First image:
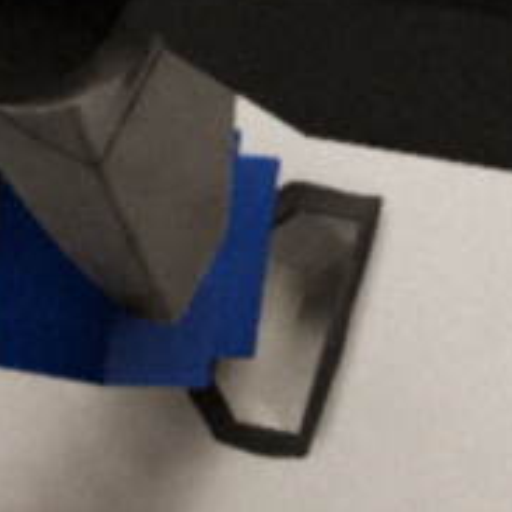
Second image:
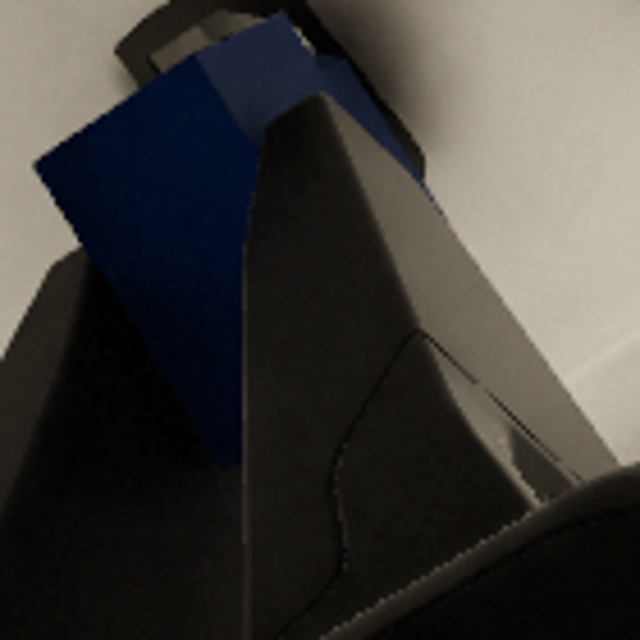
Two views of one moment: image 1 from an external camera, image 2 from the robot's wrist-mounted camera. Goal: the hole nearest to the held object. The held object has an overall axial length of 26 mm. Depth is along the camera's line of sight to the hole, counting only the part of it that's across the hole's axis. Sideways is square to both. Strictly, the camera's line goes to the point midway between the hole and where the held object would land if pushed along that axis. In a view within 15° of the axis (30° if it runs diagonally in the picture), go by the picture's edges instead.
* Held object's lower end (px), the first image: (225, 251)
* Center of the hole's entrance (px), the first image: (278, 316)
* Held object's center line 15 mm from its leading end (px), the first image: (127, 246)
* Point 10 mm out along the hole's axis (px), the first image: (220, 281)
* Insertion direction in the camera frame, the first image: [0.48, 0.32, 0.82]
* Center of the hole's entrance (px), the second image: (285, 128)
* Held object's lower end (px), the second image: (348, 172)
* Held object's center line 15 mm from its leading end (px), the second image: (270, 222)
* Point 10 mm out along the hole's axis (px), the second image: (259, 191)
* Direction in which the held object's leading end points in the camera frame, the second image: [0.29, -0.02, 0.96]
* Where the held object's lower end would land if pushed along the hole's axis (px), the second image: (359, 142)
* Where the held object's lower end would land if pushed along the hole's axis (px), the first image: (253, 268)

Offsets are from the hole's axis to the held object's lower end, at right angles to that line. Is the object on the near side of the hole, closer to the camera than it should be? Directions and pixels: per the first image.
No

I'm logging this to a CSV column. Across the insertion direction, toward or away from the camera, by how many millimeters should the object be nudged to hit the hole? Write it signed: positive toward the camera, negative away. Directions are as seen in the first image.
4.5

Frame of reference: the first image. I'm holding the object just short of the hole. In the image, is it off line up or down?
up

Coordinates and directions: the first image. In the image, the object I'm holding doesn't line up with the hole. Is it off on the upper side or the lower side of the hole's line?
upper

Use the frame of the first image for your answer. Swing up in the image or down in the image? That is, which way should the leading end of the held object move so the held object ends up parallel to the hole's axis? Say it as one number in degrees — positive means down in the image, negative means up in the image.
15

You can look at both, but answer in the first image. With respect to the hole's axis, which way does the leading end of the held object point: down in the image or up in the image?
Up
